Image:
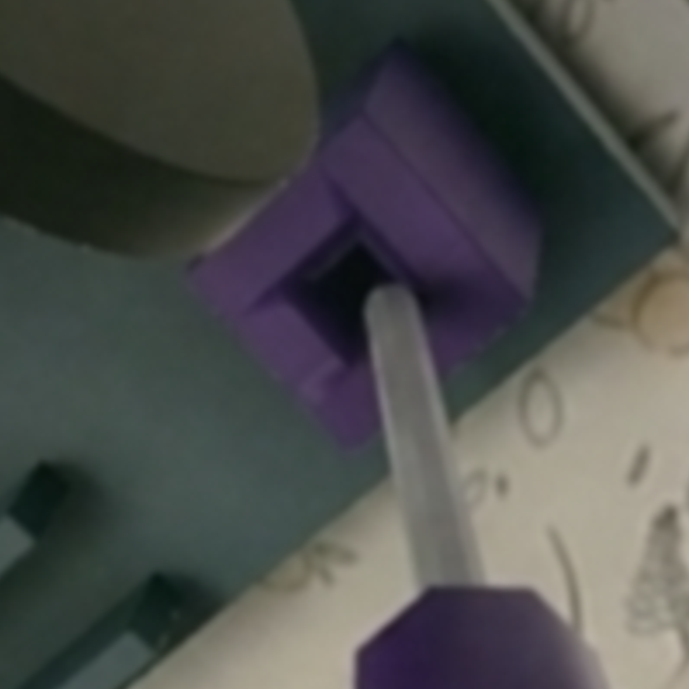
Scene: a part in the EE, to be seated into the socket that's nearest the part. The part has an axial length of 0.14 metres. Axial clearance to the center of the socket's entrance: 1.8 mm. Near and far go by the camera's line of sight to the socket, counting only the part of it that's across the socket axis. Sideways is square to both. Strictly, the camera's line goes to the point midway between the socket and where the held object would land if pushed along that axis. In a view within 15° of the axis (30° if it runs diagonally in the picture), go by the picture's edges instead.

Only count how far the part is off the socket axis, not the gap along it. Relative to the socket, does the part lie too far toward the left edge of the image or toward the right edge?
It lies too far toward the right edge.
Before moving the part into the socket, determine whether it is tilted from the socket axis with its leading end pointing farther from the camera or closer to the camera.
Farther
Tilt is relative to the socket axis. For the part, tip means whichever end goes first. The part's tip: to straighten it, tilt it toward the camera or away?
Toward, by 5°.
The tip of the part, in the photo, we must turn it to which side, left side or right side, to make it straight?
right
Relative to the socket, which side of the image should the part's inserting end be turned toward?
Right
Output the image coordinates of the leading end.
(390, 302)
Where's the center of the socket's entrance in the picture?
(355, 292)
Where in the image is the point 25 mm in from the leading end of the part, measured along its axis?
(407, 385)
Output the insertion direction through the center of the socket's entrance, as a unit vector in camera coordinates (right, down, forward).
[0.09, -0.55, 0.83]
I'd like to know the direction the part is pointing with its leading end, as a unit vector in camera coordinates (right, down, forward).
[-0.09, -0.53, 0.84]
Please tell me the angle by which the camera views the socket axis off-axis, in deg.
20
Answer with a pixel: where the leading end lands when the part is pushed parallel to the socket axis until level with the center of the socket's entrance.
(392, 297)
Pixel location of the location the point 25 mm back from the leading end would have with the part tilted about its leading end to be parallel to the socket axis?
(360, 391)
